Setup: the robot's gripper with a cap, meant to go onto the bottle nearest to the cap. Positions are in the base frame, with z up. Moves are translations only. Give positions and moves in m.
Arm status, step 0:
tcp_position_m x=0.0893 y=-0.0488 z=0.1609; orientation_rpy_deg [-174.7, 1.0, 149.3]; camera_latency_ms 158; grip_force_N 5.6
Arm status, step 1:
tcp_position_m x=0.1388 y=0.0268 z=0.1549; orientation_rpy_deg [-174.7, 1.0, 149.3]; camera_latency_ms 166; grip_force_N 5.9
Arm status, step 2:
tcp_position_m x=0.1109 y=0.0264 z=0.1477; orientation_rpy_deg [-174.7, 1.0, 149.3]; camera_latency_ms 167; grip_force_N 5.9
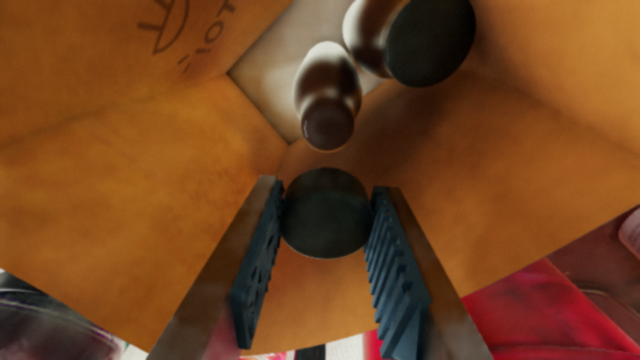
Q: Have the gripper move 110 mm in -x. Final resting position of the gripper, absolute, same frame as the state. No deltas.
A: x=0.0009 y=0.0264 z=0.1477
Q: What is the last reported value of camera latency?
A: 167 ms
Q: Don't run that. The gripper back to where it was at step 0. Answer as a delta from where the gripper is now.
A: x=-0.0216 y=-0.0752 z=0.0132
